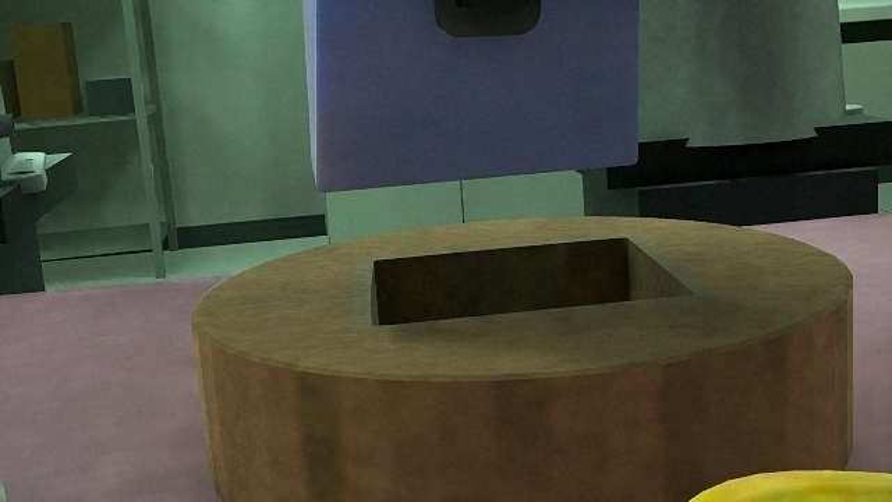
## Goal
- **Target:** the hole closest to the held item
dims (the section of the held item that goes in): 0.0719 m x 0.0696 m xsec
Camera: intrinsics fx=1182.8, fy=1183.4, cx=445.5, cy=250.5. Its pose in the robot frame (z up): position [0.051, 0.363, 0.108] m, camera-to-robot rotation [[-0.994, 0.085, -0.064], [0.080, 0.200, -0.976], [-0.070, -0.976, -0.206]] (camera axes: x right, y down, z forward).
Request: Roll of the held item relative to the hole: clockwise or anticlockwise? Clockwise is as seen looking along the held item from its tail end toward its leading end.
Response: anticlockwise
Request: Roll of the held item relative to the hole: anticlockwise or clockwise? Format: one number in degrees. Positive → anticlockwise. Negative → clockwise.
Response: 4
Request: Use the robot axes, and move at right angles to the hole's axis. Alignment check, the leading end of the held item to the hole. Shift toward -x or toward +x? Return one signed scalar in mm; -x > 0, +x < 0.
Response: 12.5
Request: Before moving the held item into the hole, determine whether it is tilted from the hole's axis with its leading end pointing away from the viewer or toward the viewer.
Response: away
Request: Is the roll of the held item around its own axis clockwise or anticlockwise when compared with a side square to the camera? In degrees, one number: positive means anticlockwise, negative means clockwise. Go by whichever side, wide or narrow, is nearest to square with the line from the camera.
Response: 9
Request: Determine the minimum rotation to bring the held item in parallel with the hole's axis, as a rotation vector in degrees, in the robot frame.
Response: [5, 1, 0]
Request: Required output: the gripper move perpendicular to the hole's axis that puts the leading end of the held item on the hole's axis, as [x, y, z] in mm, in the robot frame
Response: [-12.5, -1.8, 0.0]
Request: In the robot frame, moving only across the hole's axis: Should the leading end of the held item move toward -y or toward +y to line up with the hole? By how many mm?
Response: -y, 1.8 mm
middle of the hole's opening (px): (515, 276)
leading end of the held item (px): (457, 148)
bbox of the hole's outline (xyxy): [367, 237, 699, 326]
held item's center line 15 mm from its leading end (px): (454, 87)
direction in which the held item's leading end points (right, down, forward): [0.05, 0.95, 0.30]
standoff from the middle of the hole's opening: 33.6 mm
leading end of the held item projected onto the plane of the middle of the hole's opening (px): (466, 282)
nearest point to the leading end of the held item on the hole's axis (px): (507, 143)
